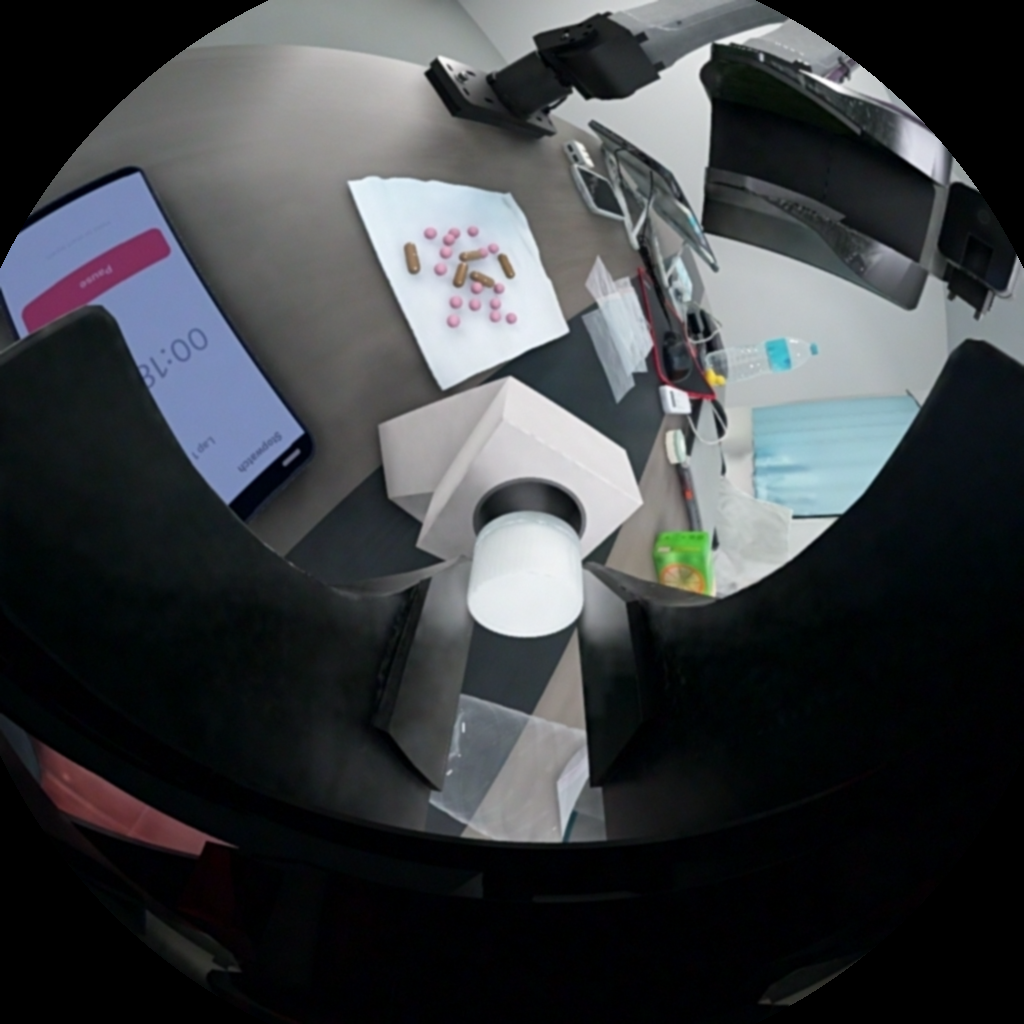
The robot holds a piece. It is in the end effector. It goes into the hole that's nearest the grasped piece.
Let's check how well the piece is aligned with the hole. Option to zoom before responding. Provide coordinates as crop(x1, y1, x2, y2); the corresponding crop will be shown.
crop(440, 440, 630, 630)
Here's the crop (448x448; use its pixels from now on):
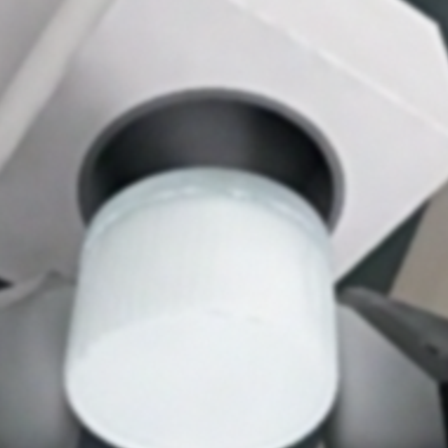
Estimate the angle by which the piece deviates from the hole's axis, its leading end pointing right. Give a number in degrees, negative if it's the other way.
0
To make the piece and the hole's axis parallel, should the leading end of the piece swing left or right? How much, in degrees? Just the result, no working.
0°
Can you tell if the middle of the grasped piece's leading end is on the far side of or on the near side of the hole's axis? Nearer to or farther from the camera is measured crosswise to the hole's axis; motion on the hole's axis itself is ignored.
far side
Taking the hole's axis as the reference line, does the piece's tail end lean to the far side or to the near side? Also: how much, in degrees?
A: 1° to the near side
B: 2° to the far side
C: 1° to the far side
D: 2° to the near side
B
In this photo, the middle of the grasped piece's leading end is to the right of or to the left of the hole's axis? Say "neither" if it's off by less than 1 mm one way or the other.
neither
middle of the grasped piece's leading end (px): [206, 263]
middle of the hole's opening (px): [210, 200]
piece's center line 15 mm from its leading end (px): [202, 357]
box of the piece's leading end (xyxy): [82, 168, 331, 340]
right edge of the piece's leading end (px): [333, 267]
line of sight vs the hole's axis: 41°
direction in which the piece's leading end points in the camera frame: [0.06, -0.66, 0.75]
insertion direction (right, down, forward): [0.06, -0.64, 0.77]
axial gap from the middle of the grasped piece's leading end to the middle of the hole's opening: 8.3 mm
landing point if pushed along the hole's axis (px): [208, 218]
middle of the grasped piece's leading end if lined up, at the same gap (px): [208, 244]
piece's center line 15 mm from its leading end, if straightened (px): [202, 354]
